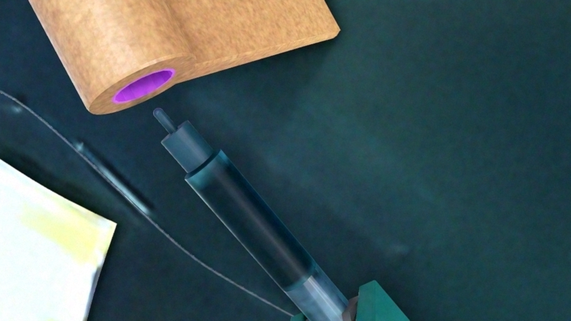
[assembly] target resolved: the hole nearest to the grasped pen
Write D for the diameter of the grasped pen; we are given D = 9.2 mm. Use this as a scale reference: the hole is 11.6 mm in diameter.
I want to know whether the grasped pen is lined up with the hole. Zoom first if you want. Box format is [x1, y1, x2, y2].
[80, 40, 310, 270]
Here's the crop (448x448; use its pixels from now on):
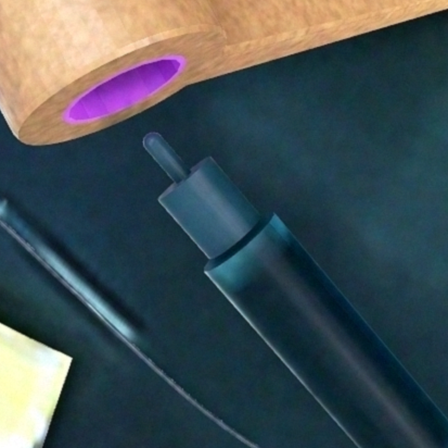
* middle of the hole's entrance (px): (125, 90)
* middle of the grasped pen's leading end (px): (146, 134)
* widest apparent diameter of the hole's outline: 123 px
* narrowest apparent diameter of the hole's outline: 31 px
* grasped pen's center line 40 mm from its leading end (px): (395, 423)
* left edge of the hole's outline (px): (69, 117)
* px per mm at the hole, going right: 10.5
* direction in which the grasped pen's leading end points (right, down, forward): [-0.61, -0.75, -0.26]
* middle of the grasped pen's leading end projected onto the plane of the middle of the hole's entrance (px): (125, 95)
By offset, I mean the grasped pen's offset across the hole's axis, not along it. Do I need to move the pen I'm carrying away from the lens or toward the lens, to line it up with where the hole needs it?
I need to move it toward the lens.
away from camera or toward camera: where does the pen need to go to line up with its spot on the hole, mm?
toward camera, 2 mm
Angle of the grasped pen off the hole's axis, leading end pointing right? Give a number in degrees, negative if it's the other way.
-12.6
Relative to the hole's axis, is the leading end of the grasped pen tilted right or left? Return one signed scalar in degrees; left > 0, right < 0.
+12.6
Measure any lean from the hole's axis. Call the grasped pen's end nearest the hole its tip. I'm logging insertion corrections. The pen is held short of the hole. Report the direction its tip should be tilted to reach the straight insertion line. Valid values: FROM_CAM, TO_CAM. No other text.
FROM_CAM
